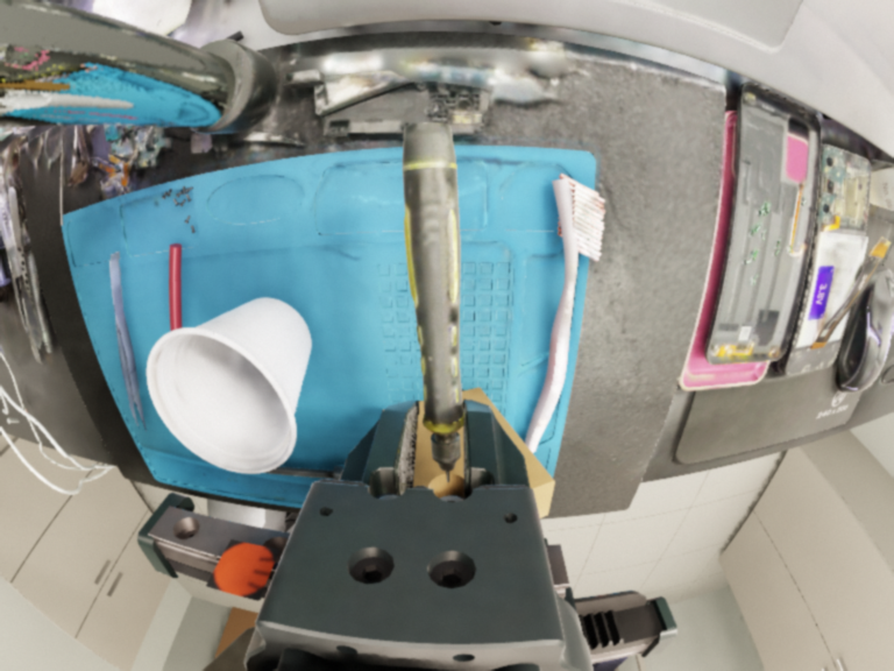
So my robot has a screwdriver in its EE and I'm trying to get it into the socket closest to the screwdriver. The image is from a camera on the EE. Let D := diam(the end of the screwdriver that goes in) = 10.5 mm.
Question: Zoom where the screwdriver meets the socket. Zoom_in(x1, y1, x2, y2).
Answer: zoom_in(380, 360, 520, 500)
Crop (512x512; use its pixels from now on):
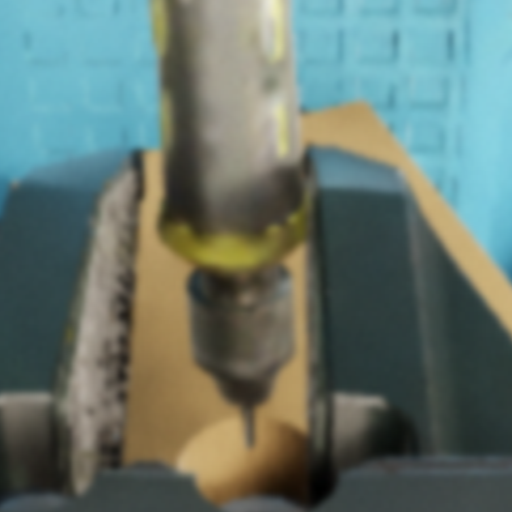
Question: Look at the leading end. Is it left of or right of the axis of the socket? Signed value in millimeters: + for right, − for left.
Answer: +0.2
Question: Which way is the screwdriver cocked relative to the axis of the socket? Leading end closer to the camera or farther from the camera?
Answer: Closer
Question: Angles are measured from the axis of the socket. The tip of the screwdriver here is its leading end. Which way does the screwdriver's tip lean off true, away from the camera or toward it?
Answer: Toward
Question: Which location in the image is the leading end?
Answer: (250, 446)
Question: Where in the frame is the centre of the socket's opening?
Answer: (250, 468)
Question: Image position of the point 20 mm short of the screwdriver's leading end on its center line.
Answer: (240, 290)
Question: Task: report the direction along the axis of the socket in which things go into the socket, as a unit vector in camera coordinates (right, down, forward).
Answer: [0.04, 0.90, 0.44]
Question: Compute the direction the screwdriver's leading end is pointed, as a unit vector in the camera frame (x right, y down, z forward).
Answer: [0.05, 0.95, 0.31]
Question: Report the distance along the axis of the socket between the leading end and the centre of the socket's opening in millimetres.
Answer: 3.6 mm
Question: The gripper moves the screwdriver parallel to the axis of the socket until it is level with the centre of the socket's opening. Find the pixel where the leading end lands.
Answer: (251, 469)
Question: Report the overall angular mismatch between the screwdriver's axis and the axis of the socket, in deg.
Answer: 7.9
